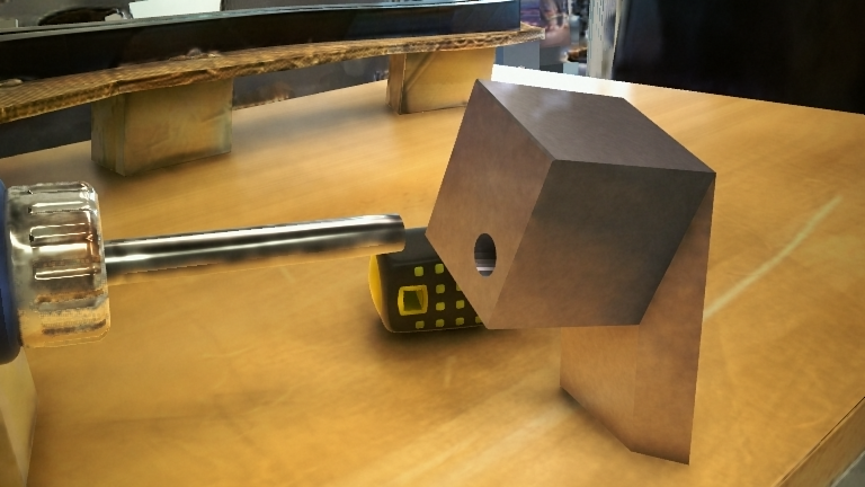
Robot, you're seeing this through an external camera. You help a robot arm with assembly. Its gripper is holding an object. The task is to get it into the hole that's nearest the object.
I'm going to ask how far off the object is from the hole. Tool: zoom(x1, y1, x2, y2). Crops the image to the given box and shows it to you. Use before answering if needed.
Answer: zoom(200, 70, 540, 410)
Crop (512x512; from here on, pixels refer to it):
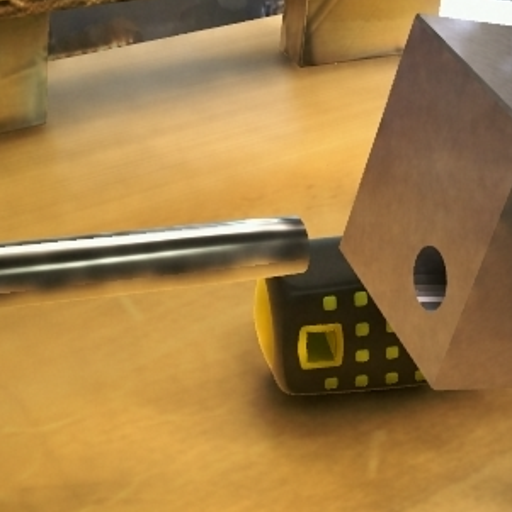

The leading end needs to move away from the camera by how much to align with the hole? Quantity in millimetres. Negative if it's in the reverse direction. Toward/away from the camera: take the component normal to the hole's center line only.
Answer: -3.3

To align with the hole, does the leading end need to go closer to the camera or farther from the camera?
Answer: Closer

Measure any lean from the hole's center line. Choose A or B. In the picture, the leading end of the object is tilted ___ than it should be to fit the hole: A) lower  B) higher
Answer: B

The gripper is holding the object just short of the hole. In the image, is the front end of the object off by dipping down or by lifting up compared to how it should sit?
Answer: up

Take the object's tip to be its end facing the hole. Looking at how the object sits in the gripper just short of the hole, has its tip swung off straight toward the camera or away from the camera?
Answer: Its tip has swung 4° toward the camera.

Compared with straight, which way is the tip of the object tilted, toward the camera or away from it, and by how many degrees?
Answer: Toward the camera, 4°

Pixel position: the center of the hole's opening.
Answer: (429, 278)

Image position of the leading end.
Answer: (299, 244)

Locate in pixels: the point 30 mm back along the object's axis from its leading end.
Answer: (77, 264)

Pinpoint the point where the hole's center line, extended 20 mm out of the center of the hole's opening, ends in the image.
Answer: (300, 275)

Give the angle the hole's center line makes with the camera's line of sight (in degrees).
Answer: 59°

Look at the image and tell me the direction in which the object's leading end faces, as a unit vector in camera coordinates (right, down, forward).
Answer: [0.91, -0.09, 0.40]

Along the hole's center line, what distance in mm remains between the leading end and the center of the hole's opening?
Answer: 18.7 mm

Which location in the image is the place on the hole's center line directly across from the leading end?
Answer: (309, 276)

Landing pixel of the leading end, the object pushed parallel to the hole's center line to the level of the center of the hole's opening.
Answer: (418, 248)
